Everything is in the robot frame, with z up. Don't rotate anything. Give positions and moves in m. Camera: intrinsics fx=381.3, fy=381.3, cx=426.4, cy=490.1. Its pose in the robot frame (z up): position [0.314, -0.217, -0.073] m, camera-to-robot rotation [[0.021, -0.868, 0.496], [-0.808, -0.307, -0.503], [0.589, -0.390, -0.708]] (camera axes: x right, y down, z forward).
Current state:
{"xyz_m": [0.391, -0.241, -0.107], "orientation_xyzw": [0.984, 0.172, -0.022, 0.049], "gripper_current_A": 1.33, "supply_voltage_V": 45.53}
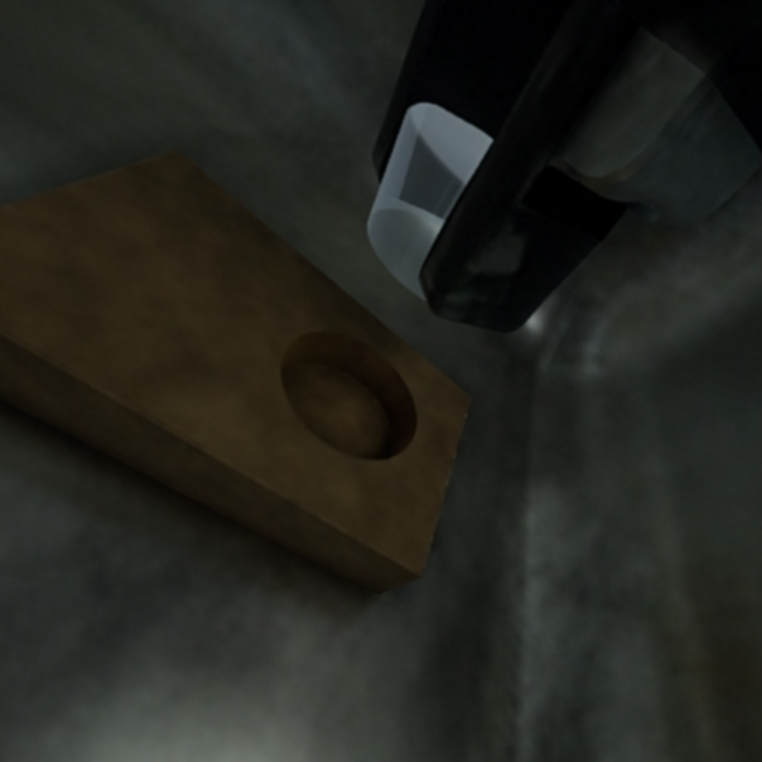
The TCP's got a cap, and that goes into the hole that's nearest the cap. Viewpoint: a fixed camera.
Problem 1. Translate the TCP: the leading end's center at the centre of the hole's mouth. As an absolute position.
[0.370, -0.237, -0.129]
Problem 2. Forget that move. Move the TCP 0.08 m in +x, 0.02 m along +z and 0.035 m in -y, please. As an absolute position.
[0.471, -0.276, -0.087]
